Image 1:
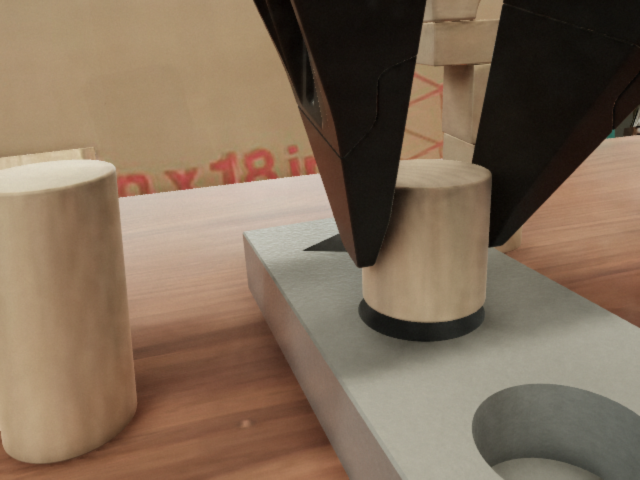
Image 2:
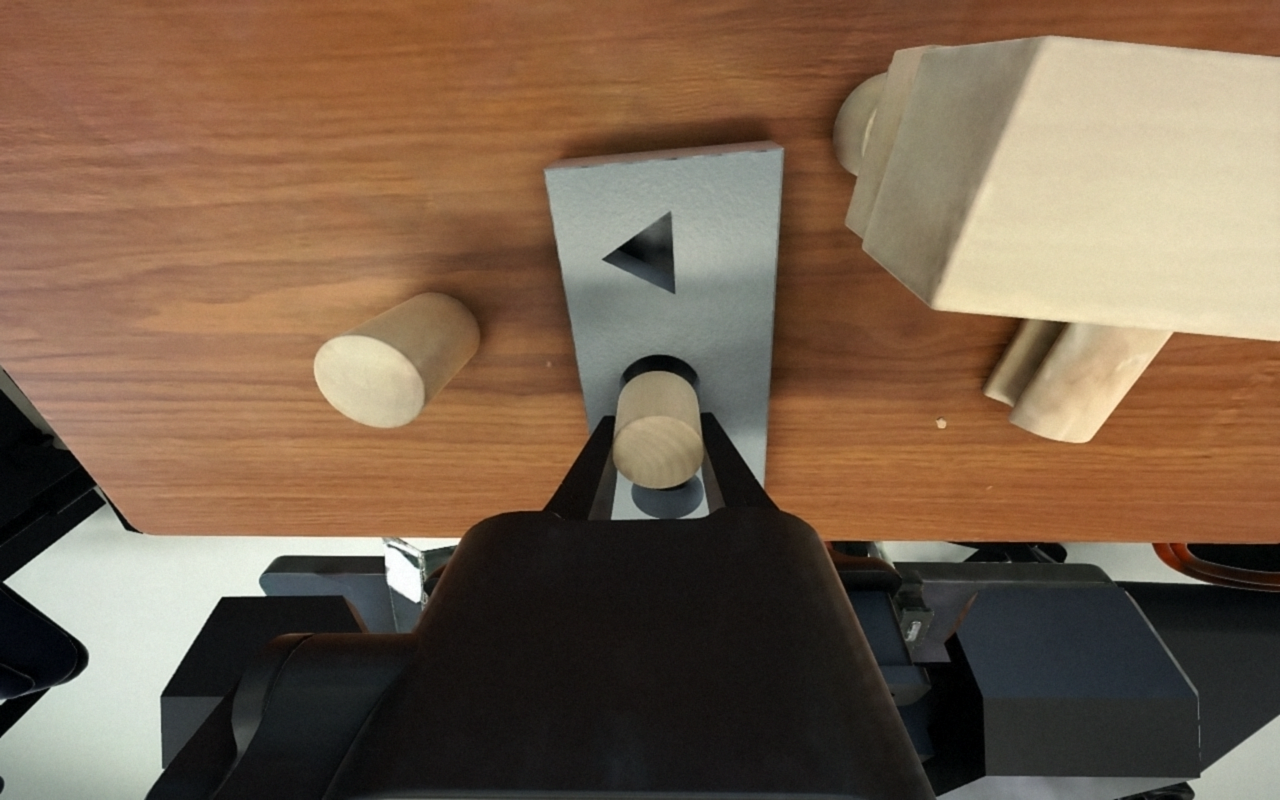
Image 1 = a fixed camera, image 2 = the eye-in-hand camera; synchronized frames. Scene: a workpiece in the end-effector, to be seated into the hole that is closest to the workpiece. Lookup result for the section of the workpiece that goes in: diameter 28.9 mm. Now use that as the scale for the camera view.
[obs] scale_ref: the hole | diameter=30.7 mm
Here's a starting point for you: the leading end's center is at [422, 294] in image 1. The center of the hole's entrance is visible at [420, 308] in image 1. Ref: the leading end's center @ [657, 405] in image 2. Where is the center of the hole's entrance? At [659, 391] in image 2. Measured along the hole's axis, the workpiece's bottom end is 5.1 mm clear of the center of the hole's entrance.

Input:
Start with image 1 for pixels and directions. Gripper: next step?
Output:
Move the workpiece 2.5 mm further from the camera. Then slide it straight in.
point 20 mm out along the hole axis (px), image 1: [421, 232]
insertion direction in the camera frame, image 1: [0.05, 0.93, 0.35]
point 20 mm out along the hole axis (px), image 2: [659, 422]
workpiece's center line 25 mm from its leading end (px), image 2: [658, 446]
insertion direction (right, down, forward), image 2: [0.04, -0.54, 0.84]
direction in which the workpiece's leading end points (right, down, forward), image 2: [0.03, -0.53, 0.85]
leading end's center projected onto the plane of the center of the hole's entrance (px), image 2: [658, 397]
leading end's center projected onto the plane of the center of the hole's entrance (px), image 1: [422, 313]

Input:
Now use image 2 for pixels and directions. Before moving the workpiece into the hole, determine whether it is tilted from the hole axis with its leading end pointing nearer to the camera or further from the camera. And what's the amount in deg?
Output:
further, 1°
